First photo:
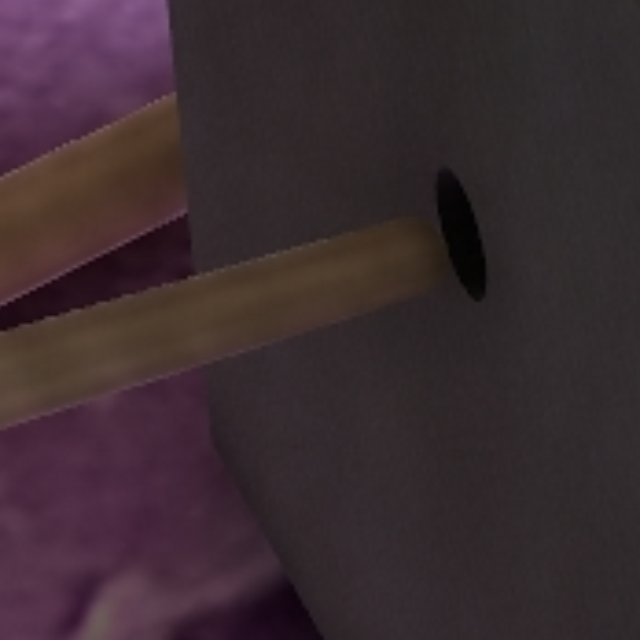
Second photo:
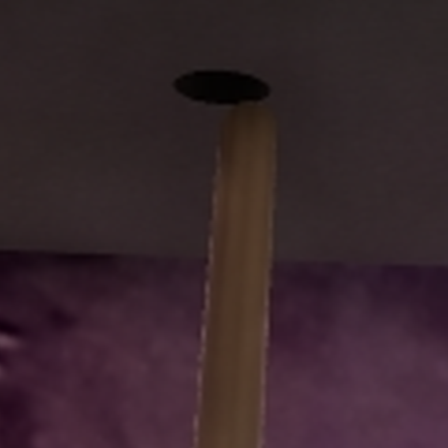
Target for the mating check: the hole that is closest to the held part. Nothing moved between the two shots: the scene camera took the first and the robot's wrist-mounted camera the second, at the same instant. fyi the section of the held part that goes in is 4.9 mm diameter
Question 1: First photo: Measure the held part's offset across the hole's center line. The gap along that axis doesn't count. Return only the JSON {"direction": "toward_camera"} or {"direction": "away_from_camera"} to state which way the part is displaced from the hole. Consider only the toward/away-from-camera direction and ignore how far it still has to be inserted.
{"direction": "toward_camera"}

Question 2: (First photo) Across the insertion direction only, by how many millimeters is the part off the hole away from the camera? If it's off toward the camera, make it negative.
-3 mm
